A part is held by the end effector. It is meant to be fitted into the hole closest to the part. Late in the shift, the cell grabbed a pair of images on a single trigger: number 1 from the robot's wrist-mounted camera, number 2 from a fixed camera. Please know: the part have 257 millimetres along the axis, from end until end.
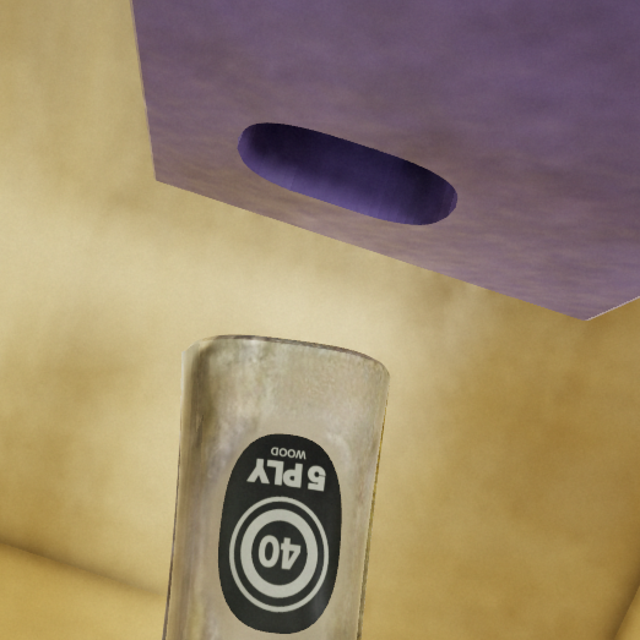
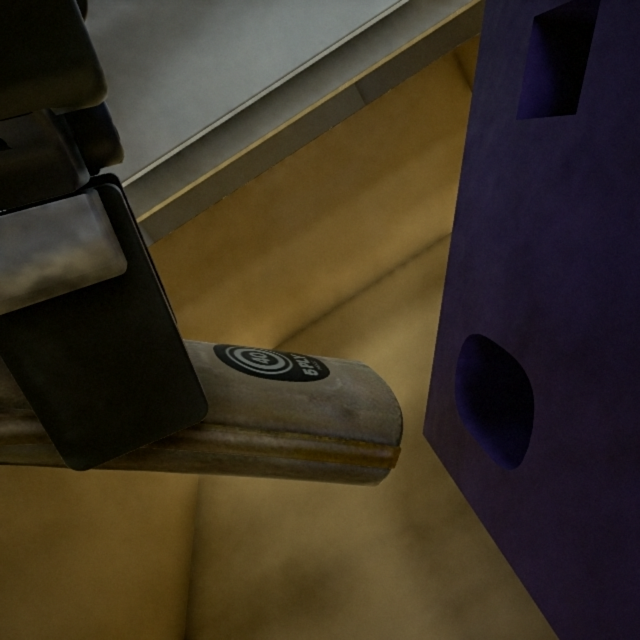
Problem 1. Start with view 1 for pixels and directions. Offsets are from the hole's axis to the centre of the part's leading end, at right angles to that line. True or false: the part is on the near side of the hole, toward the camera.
False
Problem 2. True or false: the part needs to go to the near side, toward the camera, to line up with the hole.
True
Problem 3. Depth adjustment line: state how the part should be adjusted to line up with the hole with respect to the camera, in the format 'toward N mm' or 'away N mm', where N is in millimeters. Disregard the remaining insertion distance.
toward 5 mm
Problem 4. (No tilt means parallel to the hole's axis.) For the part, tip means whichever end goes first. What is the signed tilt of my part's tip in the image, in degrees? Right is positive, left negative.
-10°
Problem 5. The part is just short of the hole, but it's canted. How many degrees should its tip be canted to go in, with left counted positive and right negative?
-10°
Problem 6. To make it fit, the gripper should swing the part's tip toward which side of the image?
Right
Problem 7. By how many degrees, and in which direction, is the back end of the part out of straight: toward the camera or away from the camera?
15°, toward the camera
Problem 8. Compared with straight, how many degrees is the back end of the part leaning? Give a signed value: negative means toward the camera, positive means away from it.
-15°
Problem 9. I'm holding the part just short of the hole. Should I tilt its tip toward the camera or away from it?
Toward the camera.
